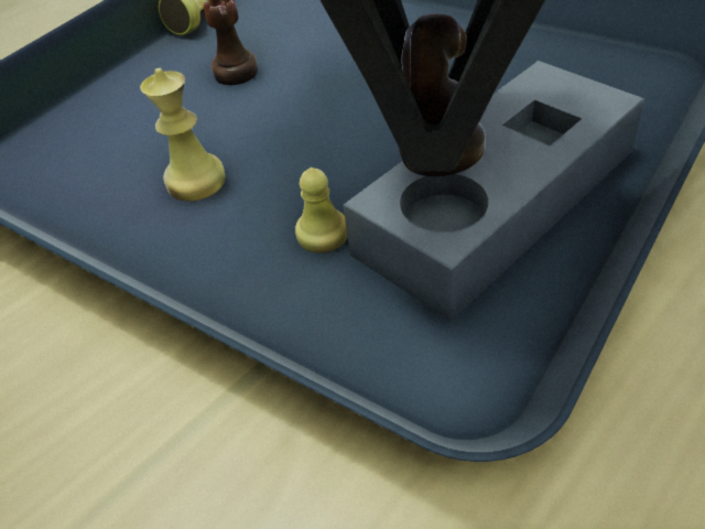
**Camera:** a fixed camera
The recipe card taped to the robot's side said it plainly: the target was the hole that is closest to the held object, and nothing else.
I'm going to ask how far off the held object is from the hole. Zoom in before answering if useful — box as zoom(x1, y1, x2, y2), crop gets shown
zoom(250, 0, 590, 340)
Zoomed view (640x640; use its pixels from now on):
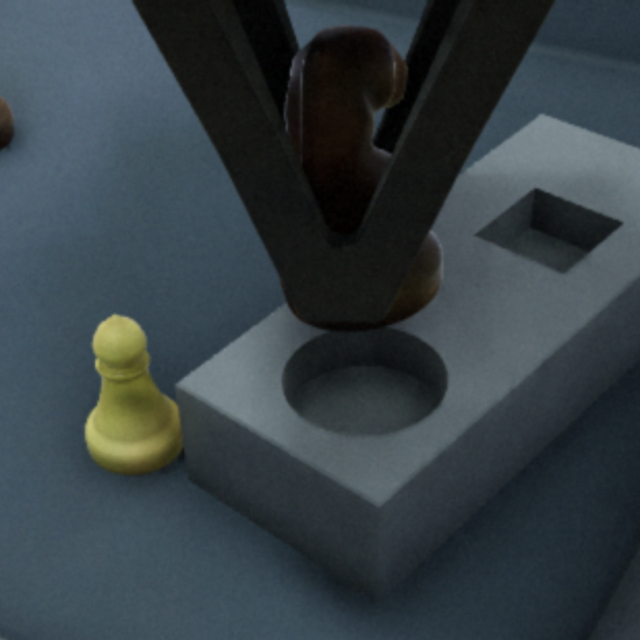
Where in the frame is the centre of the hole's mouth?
(364, 378)
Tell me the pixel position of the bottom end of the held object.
(364, 289)
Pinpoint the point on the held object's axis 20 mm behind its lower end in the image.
(348, 189)
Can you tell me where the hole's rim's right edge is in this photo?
(448, 377)
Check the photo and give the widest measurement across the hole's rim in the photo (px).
166 px
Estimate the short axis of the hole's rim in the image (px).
109 px
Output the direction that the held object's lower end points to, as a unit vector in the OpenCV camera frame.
[0.22, 0.74, 0.64]
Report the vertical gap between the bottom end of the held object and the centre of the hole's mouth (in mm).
19 mm
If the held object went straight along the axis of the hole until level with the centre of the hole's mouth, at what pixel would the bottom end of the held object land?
(364, 368)
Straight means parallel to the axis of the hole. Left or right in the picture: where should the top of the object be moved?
Right
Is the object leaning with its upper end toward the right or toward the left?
Its upper end is leaning toward the left.
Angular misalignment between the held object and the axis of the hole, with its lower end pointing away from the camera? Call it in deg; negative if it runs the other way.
-5
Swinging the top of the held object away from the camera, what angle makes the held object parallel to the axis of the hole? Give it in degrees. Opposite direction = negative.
-5
